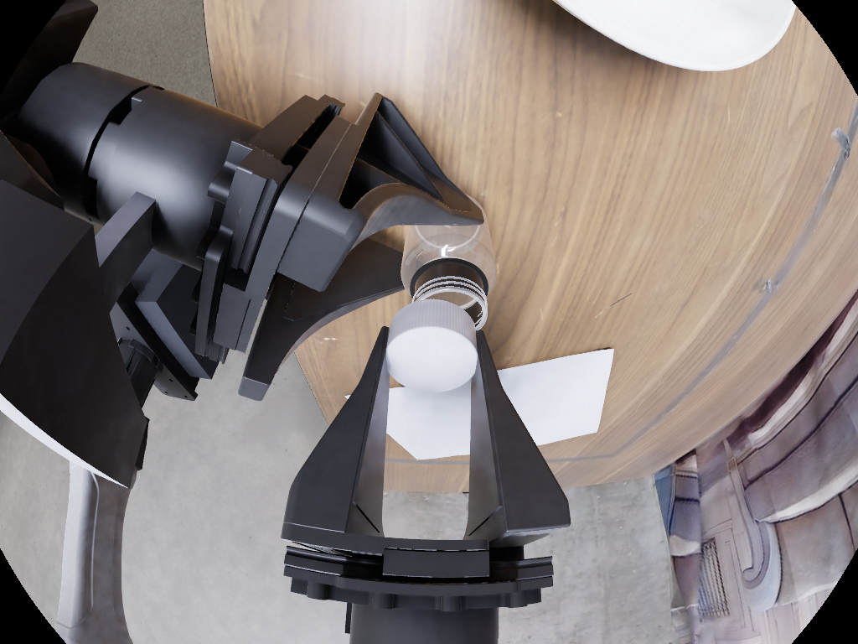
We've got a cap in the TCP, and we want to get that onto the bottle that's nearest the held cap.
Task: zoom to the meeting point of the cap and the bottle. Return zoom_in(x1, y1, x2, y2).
zoom_in(330, 260, 530, 460)
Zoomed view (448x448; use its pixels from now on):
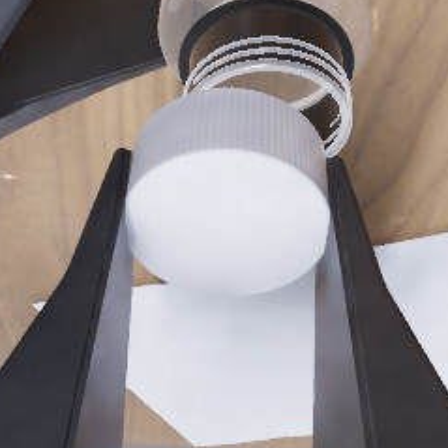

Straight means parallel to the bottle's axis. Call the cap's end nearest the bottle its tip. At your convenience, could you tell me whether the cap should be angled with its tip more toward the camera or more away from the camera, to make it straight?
Toward

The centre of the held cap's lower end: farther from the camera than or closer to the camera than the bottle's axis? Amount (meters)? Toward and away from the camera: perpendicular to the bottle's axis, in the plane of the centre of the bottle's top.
0.0041 m farther

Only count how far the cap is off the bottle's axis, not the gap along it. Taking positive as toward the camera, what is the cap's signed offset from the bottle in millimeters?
-4.1 mm

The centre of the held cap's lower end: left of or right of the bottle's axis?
left

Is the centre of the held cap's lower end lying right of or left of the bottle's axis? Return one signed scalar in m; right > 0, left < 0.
-0.0079
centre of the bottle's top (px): (267, 127)
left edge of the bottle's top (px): (180, 126)
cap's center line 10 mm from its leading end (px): (223, 197)
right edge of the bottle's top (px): (352, 129)
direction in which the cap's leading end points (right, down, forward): [0.04, -0.63, 0.77]
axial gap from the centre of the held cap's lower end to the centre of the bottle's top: 0.0051 m
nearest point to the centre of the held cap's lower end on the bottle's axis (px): (267, 147)
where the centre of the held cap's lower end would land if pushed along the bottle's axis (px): (225, 141)
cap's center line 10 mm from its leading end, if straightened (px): (223, 203)
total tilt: 8.7°
